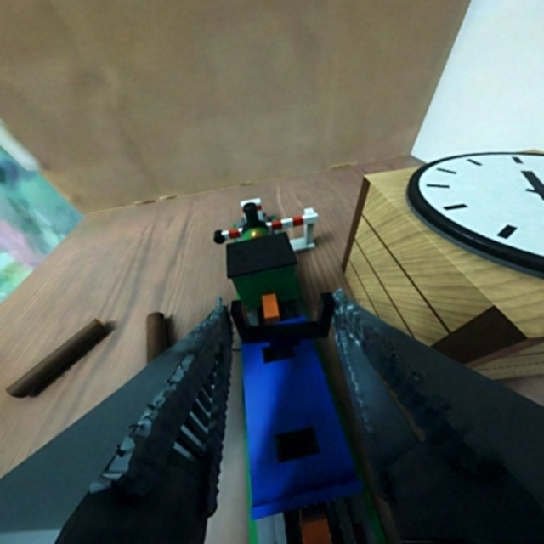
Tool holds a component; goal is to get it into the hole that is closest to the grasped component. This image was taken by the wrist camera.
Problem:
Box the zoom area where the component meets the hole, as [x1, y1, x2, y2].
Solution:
[240, 280, 340, 380]
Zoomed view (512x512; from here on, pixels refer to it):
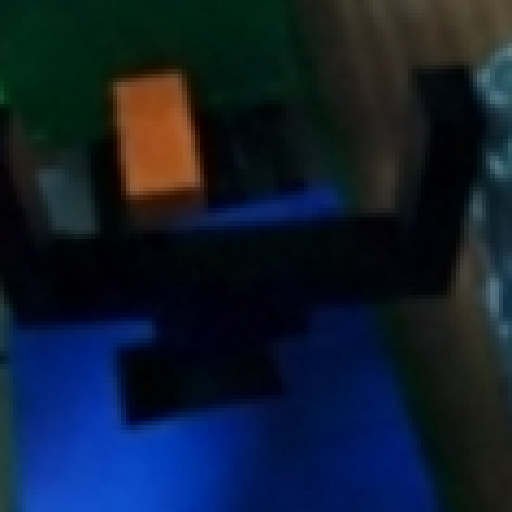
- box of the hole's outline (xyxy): [120, 321, 276, 420]
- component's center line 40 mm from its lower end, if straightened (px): (208, 178)
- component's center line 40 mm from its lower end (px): (215, 131)
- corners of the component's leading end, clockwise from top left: (159, 300), (301, 289), (309, 342), (160, 353)
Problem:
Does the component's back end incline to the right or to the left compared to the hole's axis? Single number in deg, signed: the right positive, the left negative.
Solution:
2.6
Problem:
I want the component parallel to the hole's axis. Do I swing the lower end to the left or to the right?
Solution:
right
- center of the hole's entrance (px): (196, 369)
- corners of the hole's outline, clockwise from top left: (120, 353), (259, 321), (276, 387), (130, 420)
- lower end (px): (232, 320)
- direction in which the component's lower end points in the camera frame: [0.09, 0.75, 0.66]
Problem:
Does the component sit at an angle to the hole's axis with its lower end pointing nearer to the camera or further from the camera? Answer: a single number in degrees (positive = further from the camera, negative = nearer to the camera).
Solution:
-7.6
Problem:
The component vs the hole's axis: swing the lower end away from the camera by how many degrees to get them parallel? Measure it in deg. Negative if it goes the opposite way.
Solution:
7.6
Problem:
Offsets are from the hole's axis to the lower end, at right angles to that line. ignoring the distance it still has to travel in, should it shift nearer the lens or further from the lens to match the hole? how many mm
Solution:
further from the lens, 1 mm
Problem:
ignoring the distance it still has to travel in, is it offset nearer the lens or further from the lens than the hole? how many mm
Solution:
nearer the lens, 1 mm
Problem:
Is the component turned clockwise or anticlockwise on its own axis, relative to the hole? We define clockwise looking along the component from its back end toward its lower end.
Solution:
clockwise
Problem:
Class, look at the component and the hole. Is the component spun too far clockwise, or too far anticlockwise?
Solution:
clockwise
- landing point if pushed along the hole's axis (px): (240, 368)
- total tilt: 8.1°
